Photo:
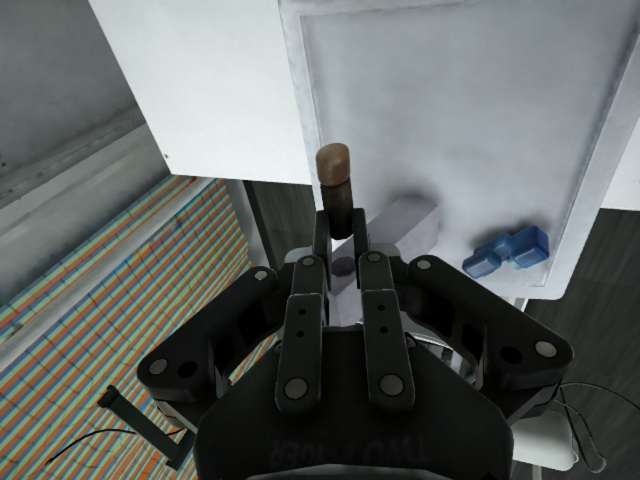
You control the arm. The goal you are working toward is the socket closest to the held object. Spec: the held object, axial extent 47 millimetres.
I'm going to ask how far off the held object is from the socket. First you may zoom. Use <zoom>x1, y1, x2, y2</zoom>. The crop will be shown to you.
<zoom>280, 120, 470, 310</zoom>
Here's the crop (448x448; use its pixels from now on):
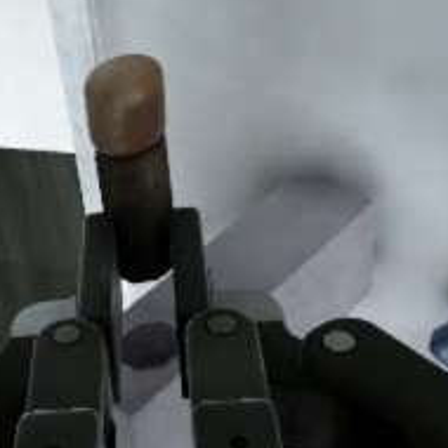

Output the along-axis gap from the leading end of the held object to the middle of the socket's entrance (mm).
22.0 mm

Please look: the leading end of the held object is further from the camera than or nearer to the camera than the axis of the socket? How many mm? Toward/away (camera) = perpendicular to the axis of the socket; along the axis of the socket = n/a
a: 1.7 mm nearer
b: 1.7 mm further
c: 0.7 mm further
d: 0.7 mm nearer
b

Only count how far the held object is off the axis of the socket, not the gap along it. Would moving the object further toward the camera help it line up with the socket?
Yes

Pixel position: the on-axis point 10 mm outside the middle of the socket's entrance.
(143, 313)

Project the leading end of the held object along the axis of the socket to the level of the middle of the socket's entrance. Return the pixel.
(158, 338)

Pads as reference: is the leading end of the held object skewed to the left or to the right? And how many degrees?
Right, 3°

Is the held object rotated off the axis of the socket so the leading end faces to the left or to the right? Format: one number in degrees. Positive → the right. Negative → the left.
-1

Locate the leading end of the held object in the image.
(146, 266)

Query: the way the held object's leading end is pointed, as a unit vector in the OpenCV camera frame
[0.15, 0.76, 0.63]
